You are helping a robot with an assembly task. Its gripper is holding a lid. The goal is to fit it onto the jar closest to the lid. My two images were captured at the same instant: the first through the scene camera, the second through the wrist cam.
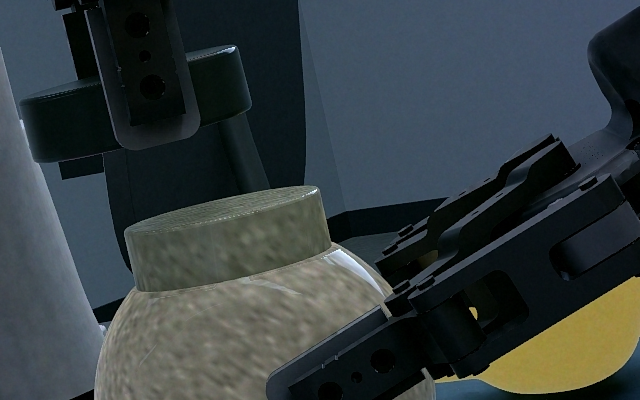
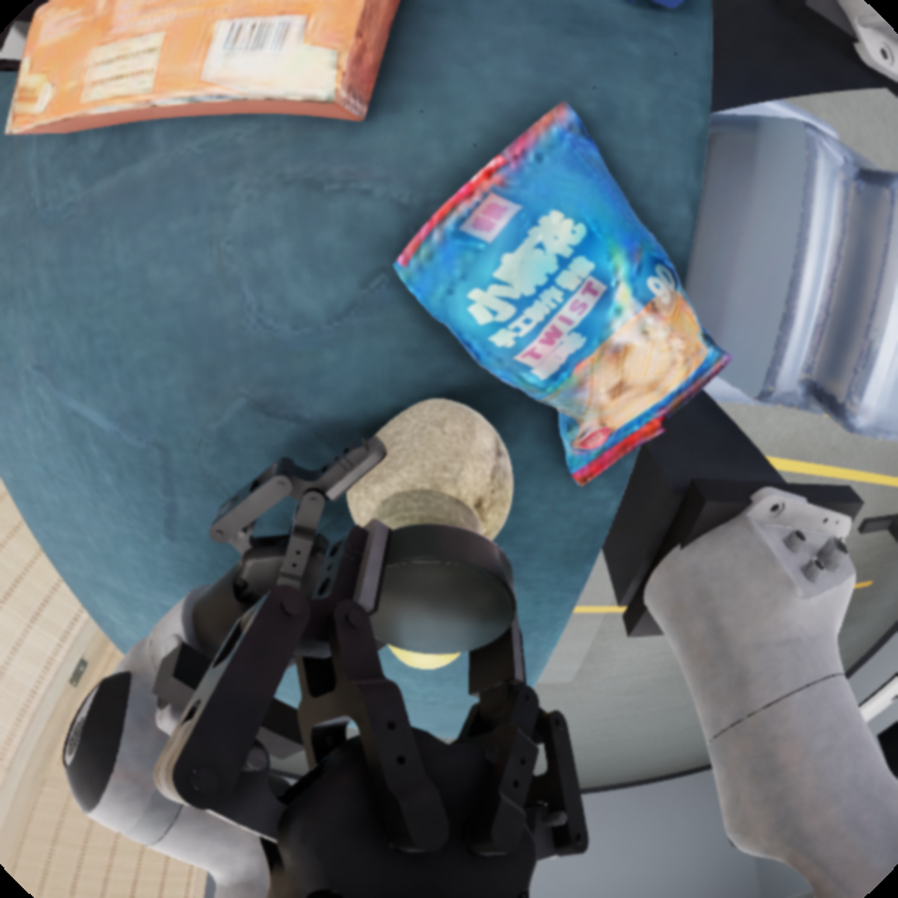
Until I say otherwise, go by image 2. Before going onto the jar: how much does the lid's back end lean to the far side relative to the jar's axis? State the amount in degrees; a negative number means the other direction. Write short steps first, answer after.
Leading end at [435, 578]
10 mm back along its center line: [433, 598]
If it were straight, that would be at [433, 599]
The difference has a component of 0.4 px to the near side
At about 1.54 px/mm, that's 0.4 / 1.54 = 0.3 mm
Its back end leans asin(0.3 / 10) = 2° that way, so its leading end points to the far side
Answer: -2
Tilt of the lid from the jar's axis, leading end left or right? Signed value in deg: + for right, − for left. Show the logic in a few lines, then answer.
Leading end at [435, 578]
10 mm back along its center line: [433, 598]
If it were straight, that would be at [433, 599]
The difference has a component of 0.5 px right
At about 2.68 px/mm, that's 0.5 / 2.68 = 0.2 mm
Its back end leans asin(0.2 / 10) = 1° that way, so its leading end points left
Answer: -1
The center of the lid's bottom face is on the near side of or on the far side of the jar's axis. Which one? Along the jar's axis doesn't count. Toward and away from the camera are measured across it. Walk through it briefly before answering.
Image 2: leading end at [435, 578], jar at [421, 557]
Image 1: leading end at [143, 135], jar at [221, 208]
Let g be the gap along the axis, d the offset away from image 2's camera, and s the offset to the right in image 2
s ≈ 6.5 mm
In image 2 it looks 7.5 mm out along the axis: 0.75 g + 0.66 d - 0.01 s = 7.5
In image 1 it looks 23.6 mm out along the axis: 1.0 g + 0.07 d + 0.07 s = 23.6
Solving: g = 24.3 mm, d = -16.1 mm
Answer: Near side
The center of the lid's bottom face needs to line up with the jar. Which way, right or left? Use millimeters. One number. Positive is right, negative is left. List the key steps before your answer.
Leading end at [435, 578], jar at [421, 557]
Gap along the axis ≈ 24.4 mm
Pushed straight on, it lands at [438, 534]
Its miss has a component of 14.8 px right
Scale that way ≈ 2.25 px/mm
Offset = 14.8 / 2.25 = 6.6 mm
Answer: -6.6
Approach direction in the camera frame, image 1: [0.21, 0.97, 0.10]
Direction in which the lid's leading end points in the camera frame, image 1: [0.24, 0.96, 0.11]
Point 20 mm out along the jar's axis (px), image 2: [417, 592]
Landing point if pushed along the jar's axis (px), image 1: [163, 223]
